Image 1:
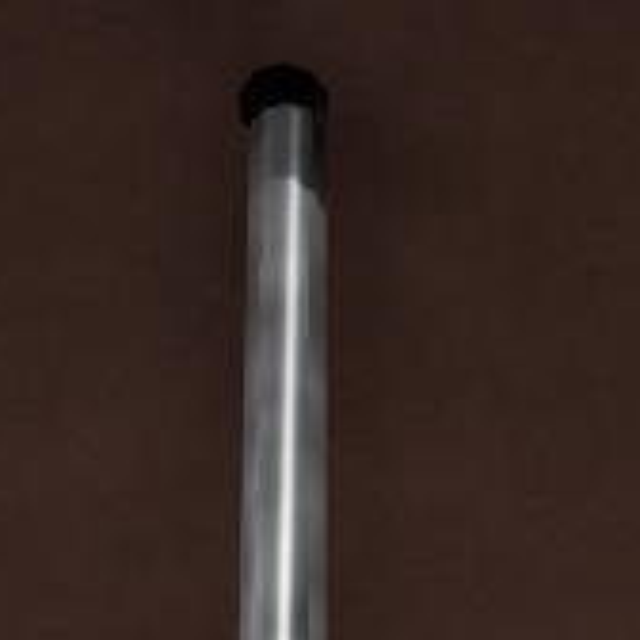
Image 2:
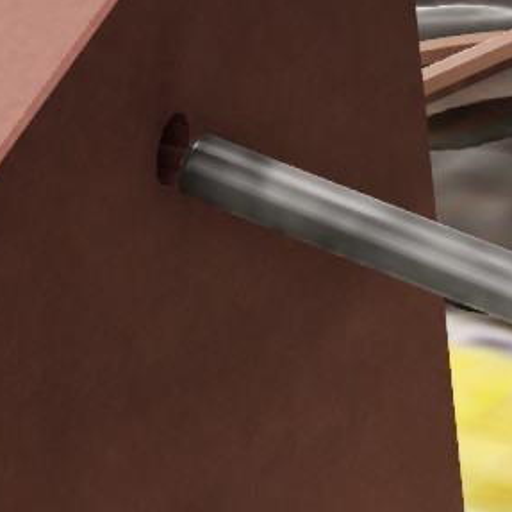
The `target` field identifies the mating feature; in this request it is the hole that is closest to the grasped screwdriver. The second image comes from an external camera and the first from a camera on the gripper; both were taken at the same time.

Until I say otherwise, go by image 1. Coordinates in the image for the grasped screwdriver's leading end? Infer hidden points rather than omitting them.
(288, 128)
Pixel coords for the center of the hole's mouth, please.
(284, 106)
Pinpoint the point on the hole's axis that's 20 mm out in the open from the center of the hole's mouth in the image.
(267, 291)
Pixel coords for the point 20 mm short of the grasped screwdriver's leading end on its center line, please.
(285, 363)
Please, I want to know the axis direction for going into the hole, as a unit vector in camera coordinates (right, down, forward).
[0.05, -0.77, 0.64]
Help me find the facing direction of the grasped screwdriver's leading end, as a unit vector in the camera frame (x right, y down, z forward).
[0.01, -0.88, 0.48]
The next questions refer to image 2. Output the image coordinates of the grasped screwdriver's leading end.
(188, 161)
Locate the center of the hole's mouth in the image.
(173, 150)
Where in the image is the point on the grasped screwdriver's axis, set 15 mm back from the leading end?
(361, 228)
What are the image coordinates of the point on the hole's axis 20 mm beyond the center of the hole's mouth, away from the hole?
(406, 198)
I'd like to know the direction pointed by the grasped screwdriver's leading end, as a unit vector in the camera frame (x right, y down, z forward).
[-0.89, -0.36, 0.27]
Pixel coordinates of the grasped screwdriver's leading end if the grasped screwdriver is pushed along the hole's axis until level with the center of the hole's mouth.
(174, 158)
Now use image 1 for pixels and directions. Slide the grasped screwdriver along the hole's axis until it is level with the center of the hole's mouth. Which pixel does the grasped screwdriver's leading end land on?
(288, 118)
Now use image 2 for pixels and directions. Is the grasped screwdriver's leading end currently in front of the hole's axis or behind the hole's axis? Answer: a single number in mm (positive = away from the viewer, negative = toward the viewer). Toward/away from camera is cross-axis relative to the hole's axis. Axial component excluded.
0.6
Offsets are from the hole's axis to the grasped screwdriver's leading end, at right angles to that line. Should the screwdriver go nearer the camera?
Yes
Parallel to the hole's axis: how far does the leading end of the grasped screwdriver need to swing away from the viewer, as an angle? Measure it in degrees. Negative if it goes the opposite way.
7
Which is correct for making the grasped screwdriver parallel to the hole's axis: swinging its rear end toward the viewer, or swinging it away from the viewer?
Toward
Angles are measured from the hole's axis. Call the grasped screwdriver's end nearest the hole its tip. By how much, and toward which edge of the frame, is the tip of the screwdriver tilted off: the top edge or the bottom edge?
9° toward the top edge
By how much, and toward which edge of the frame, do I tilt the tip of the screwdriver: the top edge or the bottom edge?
9° toward the bottom edge
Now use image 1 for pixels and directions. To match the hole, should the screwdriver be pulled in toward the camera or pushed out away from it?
Pulled in
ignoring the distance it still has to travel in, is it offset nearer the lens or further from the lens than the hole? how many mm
further from the lens, 0.8 mm
